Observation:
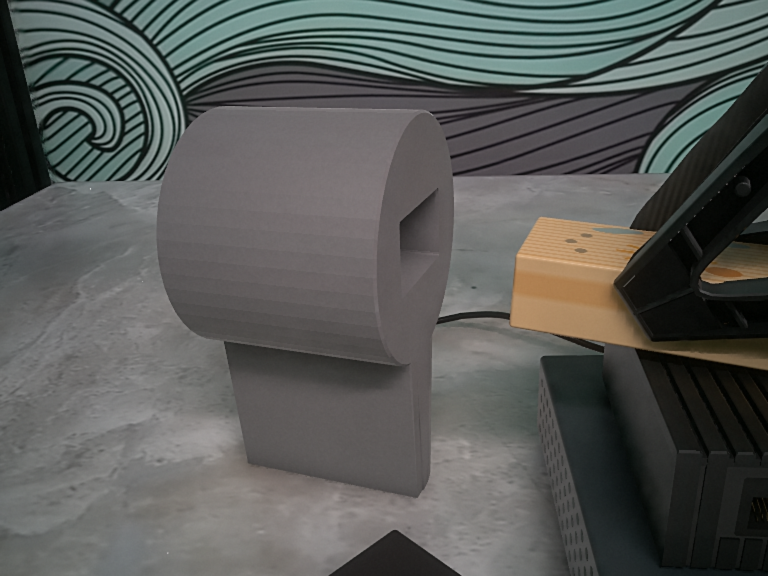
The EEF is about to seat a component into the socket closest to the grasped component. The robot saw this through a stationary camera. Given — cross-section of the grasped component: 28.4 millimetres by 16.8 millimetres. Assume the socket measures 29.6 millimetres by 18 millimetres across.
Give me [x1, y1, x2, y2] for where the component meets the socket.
[270, 60, 630, 420]
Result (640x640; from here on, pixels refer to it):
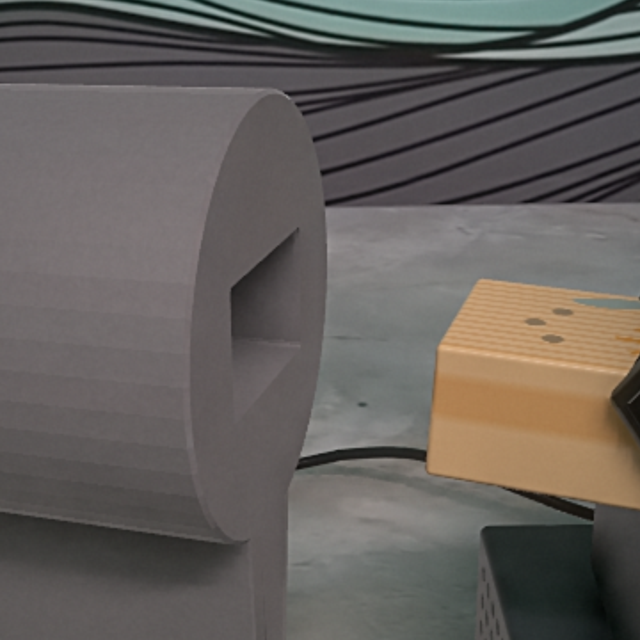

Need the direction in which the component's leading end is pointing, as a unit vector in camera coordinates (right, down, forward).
[-0.94, -0.15, 0.32]

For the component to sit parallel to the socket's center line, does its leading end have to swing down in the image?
Yes

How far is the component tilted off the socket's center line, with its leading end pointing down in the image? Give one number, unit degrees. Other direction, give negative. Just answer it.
-3

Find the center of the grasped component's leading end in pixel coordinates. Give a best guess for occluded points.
(451, 371)

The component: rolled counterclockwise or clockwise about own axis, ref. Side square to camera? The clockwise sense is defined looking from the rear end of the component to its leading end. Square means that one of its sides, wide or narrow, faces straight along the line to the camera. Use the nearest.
Counterclockwise

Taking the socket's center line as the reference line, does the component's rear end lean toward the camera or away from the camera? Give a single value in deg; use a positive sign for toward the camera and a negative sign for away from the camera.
-1

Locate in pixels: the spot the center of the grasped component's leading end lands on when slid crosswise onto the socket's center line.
(453, 335)

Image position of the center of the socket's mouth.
(268, 320)

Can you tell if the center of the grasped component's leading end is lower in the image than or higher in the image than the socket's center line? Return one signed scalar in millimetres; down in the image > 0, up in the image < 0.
4.5

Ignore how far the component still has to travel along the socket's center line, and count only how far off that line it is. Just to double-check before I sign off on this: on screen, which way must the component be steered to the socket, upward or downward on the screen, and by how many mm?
Upward, 4.5 mm

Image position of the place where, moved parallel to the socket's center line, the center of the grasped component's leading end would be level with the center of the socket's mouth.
(268, 354)
